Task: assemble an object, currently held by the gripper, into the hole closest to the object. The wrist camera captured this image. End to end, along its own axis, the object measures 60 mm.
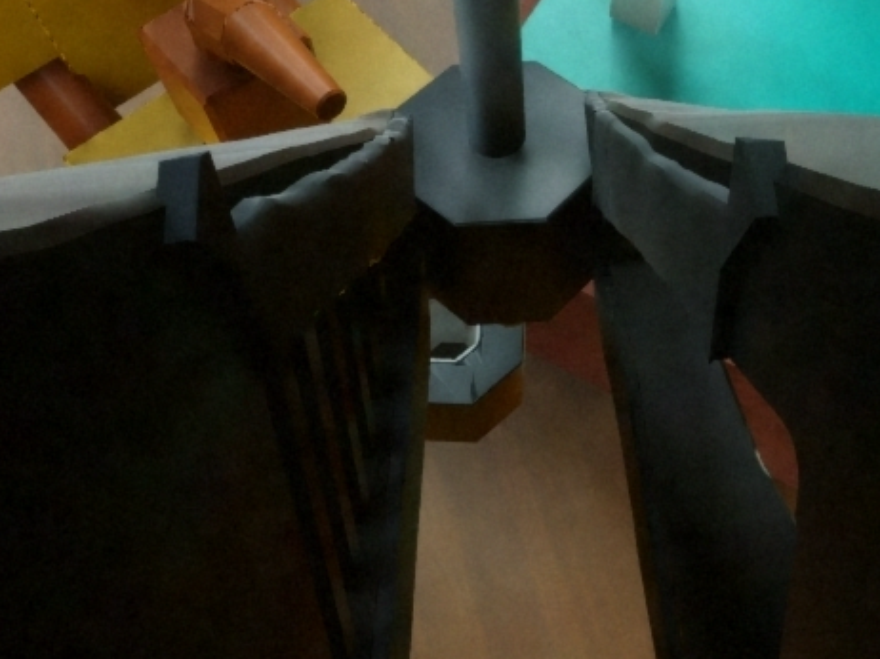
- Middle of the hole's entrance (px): (444, 327)
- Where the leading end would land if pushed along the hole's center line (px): (512, 343)
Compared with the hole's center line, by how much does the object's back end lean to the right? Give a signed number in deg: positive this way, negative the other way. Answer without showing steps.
-1
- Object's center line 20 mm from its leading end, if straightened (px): (508, 224)
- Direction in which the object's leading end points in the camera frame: [0.01, 0.54, 0.84]
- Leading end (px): (511, 310)
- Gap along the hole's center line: 10.2 mm
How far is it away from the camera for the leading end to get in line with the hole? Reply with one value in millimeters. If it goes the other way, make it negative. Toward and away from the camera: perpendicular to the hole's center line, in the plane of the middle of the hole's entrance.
3.1
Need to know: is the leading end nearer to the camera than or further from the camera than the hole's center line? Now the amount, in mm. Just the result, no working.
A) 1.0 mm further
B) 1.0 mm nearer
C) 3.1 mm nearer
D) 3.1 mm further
C
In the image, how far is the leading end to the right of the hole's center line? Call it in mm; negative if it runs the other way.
8.0
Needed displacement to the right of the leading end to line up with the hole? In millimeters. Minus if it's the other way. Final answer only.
-8.0
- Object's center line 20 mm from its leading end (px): (502, 204)
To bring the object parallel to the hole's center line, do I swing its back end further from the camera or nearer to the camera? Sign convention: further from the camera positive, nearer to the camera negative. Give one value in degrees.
-7
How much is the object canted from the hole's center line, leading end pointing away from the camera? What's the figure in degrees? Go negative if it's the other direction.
-7
